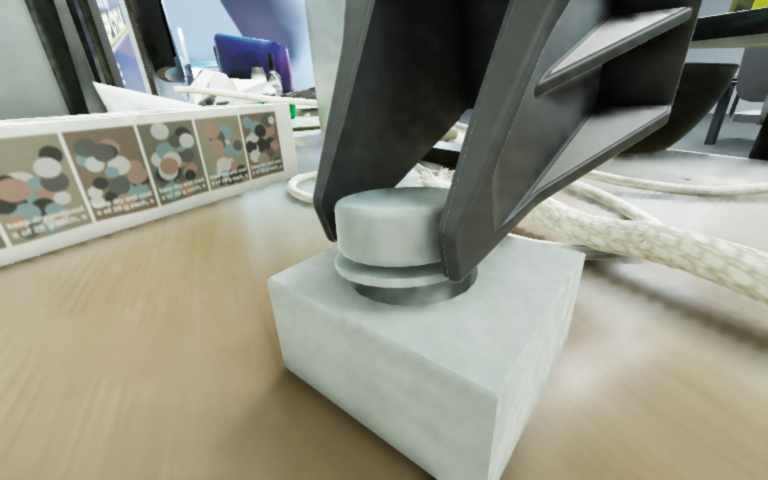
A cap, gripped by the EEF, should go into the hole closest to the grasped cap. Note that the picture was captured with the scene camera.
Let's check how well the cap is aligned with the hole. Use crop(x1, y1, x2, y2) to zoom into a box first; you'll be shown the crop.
crop(210, 120, 500, 410)
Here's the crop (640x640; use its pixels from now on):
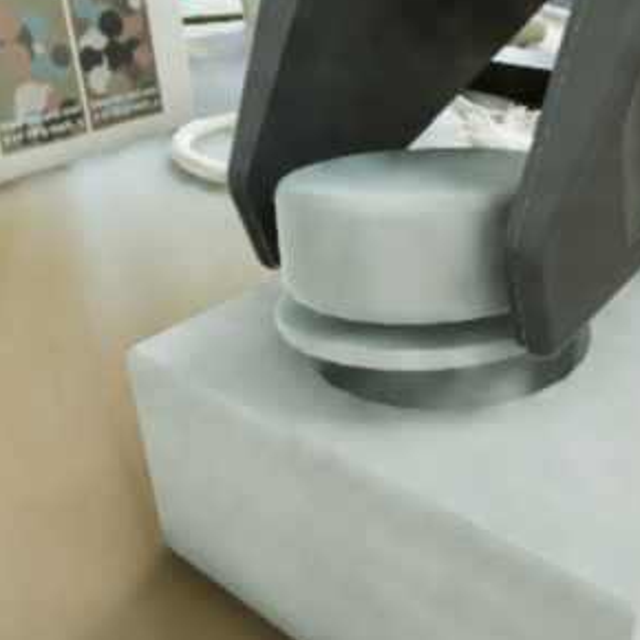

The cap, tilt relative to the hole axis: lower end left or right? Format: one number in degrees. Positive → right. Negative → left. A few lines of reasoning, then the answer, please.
Lower end at (428, 306)
10 mm back along its center line: (425, 210)
If it were straight, that would be at (426, 213)
The difference has a component of 2.0 px left
At about 10.41 px/mm, that's 2.0 / 10.41 = 0.2 mm
Its top leans asin(0.2 / 10) = 1° that way, so its lower end points right
=> 1

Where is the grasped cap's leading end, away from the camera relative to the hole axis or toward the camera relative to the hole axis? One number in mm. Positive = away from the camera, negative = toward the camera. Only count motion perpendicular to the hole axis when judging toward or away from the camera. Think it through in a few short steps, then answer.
Lower end at (428, 306), hole at (445, 325)
Gap along the axis ≈ 4.6 mm
Pushed straight in, it lands at (429, 346)
Its miss has a component of 21.0 px toward the camera
Scale that way ≈ 4.69 px/mm
Offset = 21.0 / 4.69 = 4.5 mm
=> -4.5

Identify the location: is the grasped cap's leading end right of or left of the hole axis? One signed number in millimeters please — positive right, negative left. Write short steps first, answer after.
Lower end at (428, 306), hole at (445, 325)
Gap along the axis ≈ 4.6 mm
Pushed straight in, it lands at (429, 346)
Its miss has a component of 16.5 px left
Scale that way ≈ 9.46 px/mm
Offset = 16.5 / 9.46 = 1.7 mm
=> -1.7

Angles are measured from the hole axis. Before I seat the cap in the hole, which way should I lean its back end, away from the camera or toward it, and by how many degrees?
Toward the camera, by 7 degrees.

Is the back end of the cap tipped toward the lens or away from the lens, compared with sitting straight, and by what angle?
Away from the lens, 7°

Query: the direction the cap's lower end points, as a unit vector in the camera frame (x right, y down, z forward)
[0.05, 0.96, 0.29]

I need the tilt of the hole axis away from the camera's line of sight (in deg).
61 deg
